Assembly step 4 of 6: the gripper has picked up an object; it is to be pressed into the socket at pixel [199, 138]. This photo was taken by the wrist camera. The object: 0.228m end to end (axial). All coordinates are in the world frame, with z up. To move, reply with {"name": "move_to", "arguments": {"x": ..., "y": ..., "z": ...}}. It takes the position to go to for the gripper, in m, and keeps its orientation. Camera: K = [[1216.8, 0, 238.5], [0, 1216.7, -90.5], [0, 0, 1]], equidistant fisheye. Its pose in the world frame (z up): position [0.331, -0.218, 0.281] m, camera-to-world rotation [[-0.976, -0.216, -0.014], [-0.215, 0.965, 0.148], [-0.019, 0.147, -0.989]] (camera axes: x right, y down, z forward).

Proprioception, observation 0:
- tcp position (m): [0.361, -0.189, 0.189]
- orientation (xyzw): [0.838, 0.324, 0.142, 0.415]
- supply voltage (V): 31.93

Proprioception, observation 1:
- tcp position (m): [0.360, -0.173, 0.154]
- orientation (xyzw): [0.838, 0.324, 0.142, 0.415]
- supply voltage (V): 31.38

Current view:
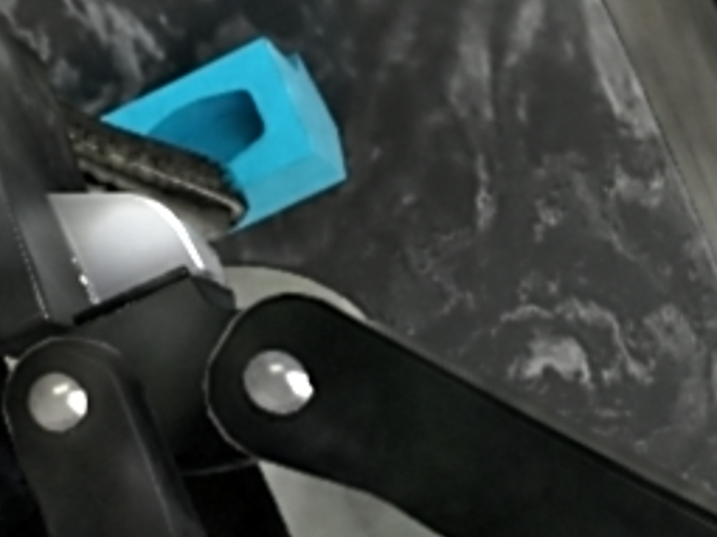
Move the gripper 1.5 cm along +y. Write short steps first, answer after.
Now at [0.360, -0.173, 0.154]
Move by [0.000, 0.015, 0.000]
x: 0.360 + 0.000 = 0.360
y: -0.173 + 0.015 = -0.158
z: 0.154 + 0.000 = 0.154
Final answer: {"name": "move_to", "arguments": {"x": 0.360, "y": -0.158, "z": 0.154}}

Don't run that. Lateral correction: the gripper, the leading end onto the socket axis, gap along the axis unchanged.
{"name": "move_to", "arguments": {"x": 0.370, "y": -0.186, "z": 0.142}}
